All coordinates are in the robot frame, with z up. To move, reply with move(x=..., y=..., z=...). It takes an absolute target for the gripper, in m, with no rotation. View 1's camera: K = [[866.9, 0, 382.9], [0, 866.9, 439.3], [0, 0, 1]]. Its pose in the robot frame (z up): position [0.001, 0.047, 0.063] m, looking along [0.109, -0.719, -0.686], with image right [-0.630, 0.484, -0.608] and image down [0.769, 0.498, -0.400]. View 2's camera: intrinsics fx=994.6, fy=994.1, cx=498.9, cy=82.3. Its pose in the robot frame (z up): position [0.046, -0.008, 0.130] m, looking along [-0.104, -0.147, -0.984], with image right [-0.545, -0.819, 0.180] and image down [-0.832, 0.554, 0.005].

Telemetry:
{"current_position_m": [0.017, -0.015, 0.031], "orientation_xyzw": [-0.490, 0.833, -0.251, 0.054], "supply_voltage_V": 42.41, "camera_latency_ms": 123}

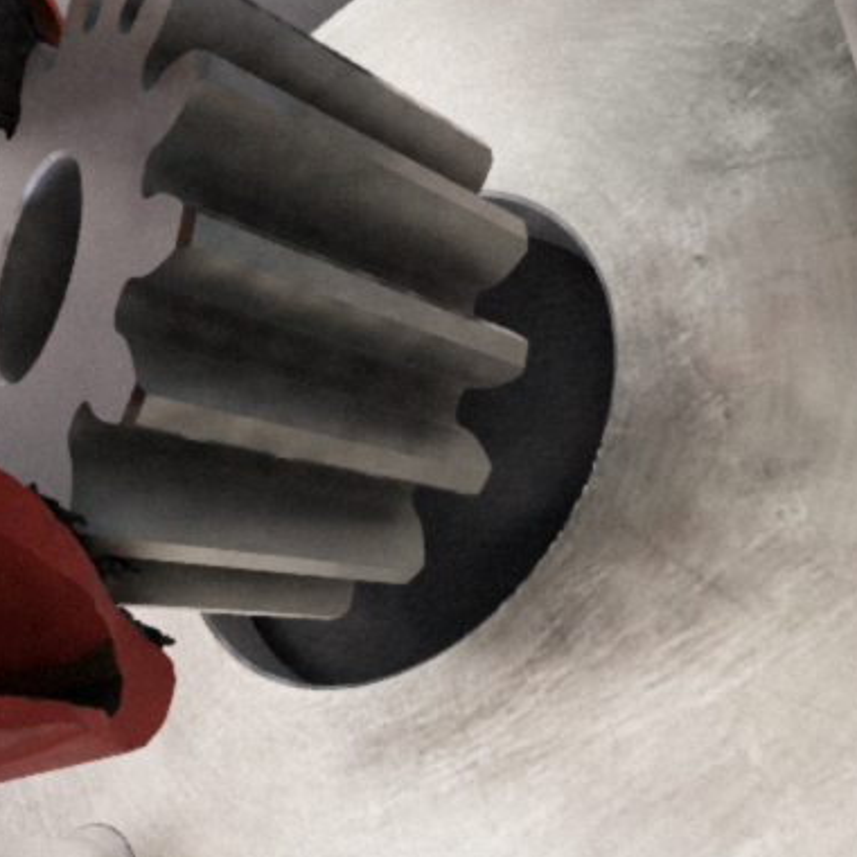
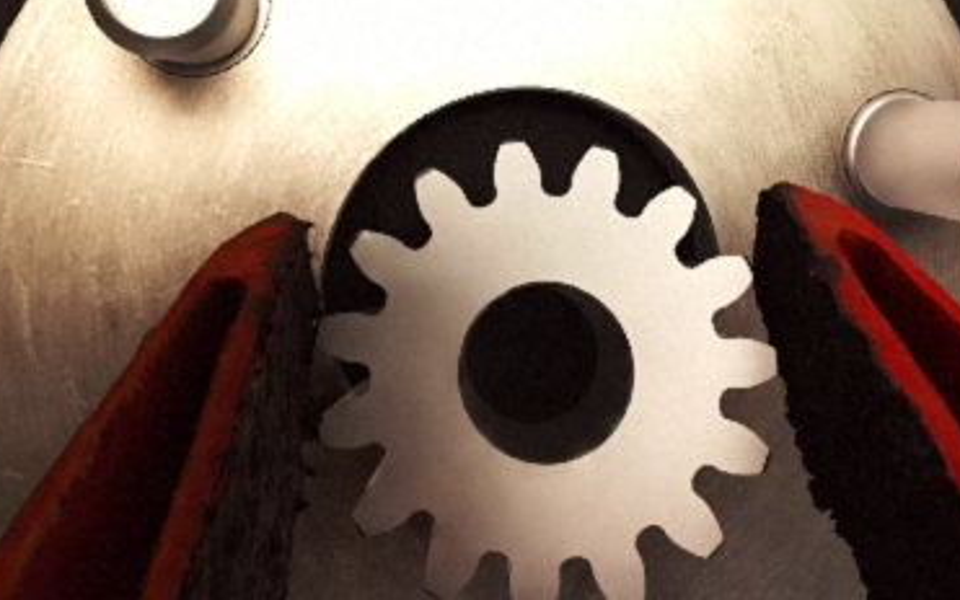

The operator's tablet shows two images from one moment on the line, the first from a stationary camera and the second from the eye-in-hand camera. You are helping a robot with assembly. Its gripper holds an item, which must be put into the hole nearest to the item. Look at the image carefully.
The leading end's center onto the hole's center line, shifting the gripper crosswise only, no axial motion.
move(x=0.020, y=-0.019, z=0.031)
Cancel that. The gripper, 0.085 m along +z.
move(x=0.017, y=-0.015, z=0.116)
